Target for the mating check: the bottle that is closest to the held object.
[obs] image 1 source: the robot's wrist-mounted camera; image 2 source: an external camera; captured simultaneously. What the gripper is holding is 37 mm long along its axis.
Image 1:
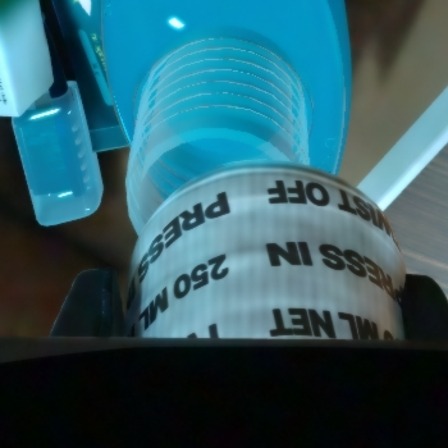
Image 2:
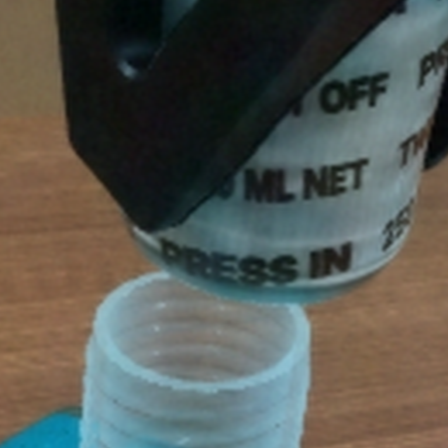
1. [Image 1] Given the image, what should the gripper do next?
Swing the held object's tail end 5 degrees towards the camera, pivoting on its leading end. Move the held object 6.5 mm left. Then push it straight on.
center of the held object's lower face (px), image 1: (266, 253)
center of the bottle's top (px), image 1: (216, 205)
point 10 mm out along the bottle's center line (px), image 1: (213, 251)
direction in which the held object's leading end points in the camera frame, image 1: [0.00, -0.67, 0.75]
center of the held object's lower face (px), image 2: (258, 224)
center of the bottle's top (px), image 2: (204, 324)
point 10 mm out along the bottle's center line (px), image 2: (212, 246)
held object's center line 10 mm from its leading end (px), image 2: (274, 147)
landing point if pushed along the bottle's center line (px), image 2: (248, 304)
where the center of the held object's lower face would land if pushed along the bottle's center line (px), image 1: (266, 204)
